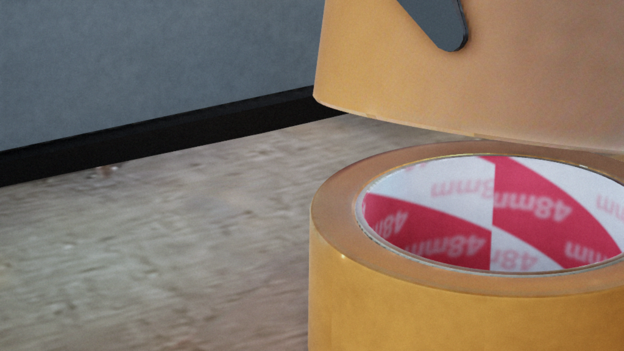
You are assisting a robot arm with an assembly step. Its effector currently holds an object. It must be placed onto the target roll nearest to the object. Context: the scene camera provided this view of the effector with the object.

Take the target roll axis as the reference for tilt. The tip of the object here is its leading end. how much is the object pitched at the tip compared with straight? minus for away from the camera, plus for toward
+17°
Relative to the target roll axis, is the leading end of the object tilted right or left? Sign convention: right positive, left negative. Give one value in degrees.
-5
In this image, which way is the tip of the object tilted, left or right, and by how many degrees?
Left, 5 degrees
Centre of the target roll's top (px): [504, 210]
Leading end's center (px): [508, 124]
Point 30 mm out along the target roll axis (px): [510, 105]
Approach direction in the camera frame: [-0.01, 0.92, 0.39]
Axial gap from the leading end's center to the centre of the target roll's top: 24 mm
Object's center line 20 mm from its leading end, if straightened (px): [512, 53]
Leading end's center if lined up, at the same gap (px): [509, 125]
